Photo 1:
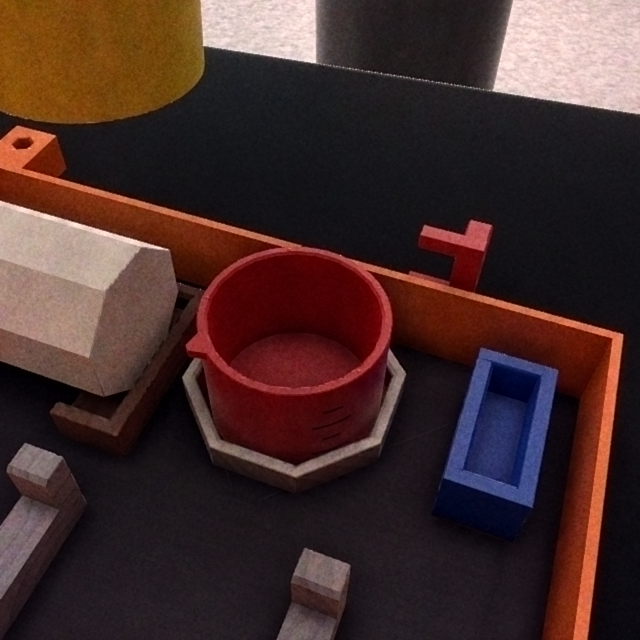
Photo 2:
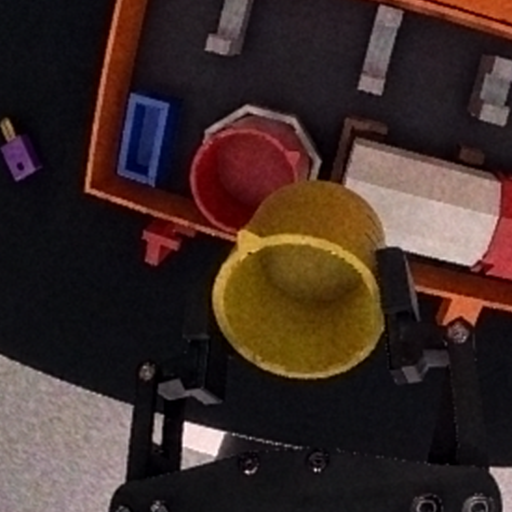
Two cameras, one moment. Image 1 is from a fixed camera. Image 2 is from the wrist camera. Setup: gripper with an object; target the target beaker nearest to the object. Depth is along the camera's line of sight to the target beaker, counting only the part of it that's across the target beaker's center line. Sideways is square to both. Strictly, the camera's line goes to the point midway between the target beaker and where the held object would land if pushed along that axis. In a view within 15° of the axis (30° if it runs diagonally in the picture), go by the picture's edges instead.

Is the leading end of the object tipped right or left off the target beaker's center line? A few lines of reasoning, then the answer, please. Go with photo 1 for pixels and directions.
Leading end at (89, 65)
10 mm back along its center line: (80, 18)
If it were straight, that would be at (78, 19)
The difference has a component of 2.6 px right
At about 5.14 px/mm, that's 2.6 / 5.14 = 0.5 mm
Its tail end leans asin(0.5 / 10) = 3° that way, so its leading end points left
Final answer: Left
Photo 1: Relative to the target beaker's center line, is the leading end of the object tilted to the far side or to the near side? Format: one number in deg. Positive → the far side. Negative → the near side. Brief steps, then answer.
Leading end at (89, 65)
10 mm back along its center line: (80, 18)
If it were straight, that would be at (78, 19)
The difference has a component of 1.4 px to the far side
At about 2.38 px/mm, that's 1.4 / 2.38 = 0.6 mm
Its tail end leans asin(0.6 / 10) = 3° that way, so its leading end points to the near side
Final answer: -3
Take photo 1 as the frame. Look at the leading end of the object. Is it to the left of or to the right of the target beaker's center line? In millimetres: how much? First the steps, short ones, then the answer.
Leading end at (89, 65), target beaker at (295, 313)
Gap along the axis ≈ 72.9 mm
Pushed straight in, it lands at (147, 297)
Its miss has a component of 143.7 px left
Scale that way ≈ 3.5 px/mm
Offset = 143.7 / 3.5 = 41.1 mm
Final answer: 41.1 mm left
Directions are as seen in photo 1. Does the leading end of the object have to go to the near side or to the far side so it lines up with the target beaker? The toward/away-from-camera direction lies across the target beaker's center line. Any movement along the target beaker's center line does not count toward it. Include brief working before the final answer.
Photo 1: leading end at (89, 65), target beaker at (295, 313)
Photo 2: leading end at (316, 244), target beaker at (243, 183)
Let g be the gap along the axis, d the offset away from photo 1's camera, and s the offset to the right in photo 1
s ≈ -41.1 mm
In photo 1 it looks 52.9 mm out along the axis: 0.65 g + 0.75 d + 0.12 s = 52.9
In photo 2 it looks 33.1 mm across the axis (right is positive): 0.85 d - 0.53 s = 33.1
Solving: g = 73.6 mm, d = 13.3 mm
Final answer: Near side
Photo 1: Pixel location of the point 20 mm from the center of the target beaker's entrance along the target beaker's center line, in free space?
(294, 264)
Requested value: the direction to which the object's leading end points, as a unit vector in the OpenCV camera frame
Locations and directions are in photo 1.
[-0.06, 0.70, 0.72]
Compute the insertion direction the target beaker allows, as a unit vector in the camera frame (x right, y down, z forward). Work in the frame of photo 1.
[-0.02, 0.65, 0.76]
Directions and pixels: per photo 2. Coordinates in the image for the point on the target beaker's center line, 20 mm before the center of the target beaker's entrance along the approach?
(233, 194)
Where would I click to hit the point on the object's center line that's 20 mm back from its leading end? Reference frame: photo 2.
(308, 272)
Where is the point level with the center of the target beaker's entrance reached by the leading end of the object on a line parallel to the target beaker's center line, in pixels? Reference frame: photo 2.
(330, 187)
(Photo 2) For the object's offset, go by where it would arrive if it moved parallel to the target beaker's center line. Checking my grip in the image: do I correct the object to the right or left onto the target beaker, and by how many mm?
Left, 38.3 mm
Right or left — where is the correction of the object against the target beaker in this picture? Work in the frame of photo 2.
Left
